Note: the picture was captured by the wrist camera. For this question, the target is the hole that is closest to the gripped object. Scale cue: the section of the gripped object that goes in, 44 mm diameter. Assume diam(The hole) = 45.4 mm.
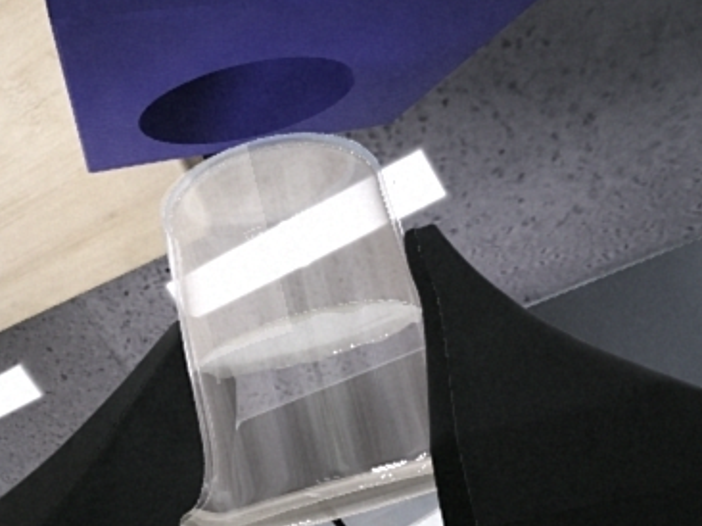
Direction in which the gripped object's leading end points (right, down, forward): [-0.24, -0.91, 0.33]
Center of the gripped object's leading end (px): (269, 181)
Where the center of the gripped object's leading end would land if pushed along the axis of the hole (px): (249, 100)
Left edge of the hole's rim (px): (142, 132)
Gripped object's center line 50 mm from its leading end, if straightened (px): (330, 431)
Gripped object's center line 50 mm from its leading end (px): (334, 436)
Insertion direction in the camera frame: [-0.24, -0.97, 0.09]
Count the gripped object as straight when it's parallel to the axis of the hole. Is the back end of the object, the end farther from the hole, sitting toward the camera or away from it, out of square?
Toward the camera
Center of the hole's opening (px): (249, 106)
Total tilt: 14 degrees
